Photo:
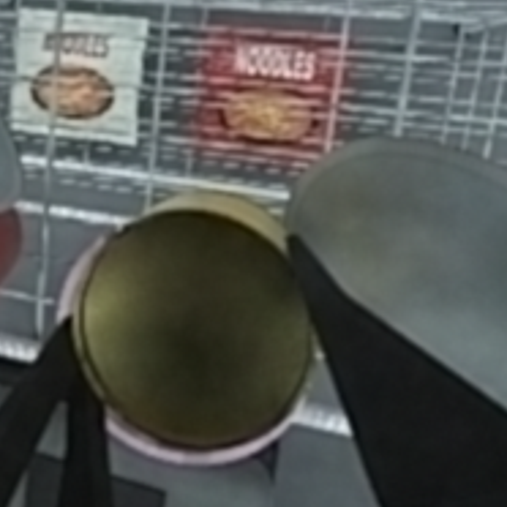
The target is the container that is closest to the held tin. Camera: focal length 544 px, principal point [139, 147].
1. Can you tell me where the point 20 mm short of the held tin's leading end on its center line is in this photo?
[200, 304]
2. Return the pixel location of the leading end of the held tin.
[208, 284]
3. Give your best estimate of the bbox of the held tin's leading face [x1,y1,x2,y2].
[117, 189, 309, 378]
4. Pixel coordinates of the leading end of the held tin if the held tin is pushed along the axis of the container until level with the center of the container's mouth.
[214, 268]
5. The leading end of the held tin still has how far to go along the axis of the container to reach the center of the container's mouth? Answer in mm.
16 mm
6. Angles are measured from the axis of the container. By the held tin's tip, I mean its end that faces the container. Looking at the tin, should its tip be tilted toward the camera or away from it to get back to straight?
toward
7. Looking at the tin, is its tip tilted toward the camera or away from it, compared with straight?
away
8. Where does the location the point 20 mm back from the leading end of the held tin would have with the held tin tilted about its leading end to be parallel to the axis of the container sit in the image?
[200, 309]
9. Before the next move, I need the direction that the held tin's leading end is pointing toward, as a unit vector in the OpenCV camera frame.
[0.25, -0.05, 0.97]
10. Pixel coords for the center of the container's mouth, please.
[178, 341]
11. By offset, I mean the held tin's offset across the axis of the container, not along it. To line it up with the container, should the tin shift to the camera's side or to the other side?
the other side
